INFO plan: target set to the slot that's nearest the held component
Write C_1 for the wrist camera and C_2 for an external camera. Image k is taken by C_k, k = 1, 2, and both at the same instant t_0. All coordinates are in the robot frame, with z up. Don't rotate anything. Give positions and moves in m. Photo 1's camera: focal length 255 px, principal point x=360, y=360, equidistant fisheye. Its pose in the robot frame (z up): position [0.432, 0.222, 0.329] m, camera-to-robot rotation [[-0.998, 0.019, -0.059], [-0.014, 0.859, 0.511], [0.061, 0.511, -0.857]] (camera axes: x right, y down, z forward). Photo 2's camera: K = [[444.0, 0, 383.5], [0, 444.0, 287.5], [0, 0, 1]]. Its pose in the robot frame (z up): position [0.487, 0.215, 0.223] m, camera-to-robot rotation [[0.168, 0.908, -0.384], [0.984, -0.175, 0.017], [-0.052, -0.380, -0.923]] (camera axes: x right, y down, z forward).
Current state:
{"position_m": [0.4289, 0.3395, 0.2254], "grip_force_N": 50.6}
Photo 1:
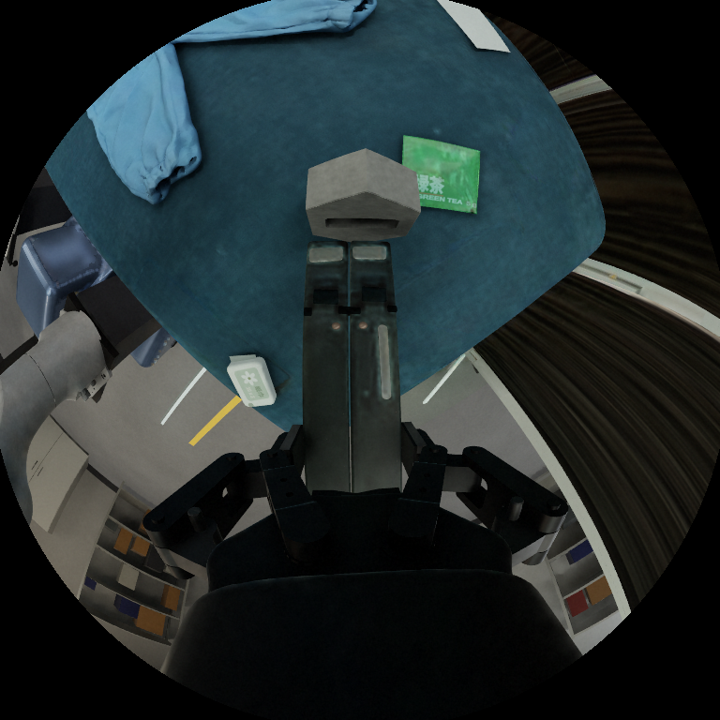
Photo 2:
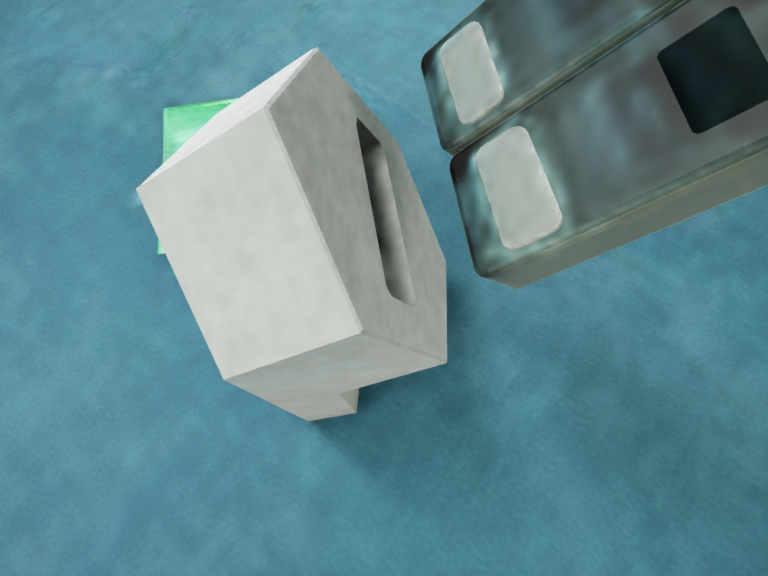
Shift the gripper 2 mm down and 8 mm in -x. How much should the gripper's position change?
[-0.0080, 0.0000, -0.0020]
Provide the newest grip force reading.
50.6 N
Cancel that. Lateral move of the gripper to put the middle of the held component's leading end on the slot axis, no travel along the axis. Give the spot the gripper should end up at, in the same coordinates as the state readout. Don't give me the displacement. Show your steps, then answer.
Now at [0.4289, 0.3395, 0.2254]
Move by [-0.0108, 0.0076, -0.0154]
x: 0.4289 - 0.0108 = 0.4181
y: 0.3395 + 0.0076 = 0.3471
z: 0.2254 - 0.0154 = 0.2100
Final answer: [0.4181, 0.3471, 0.2100]
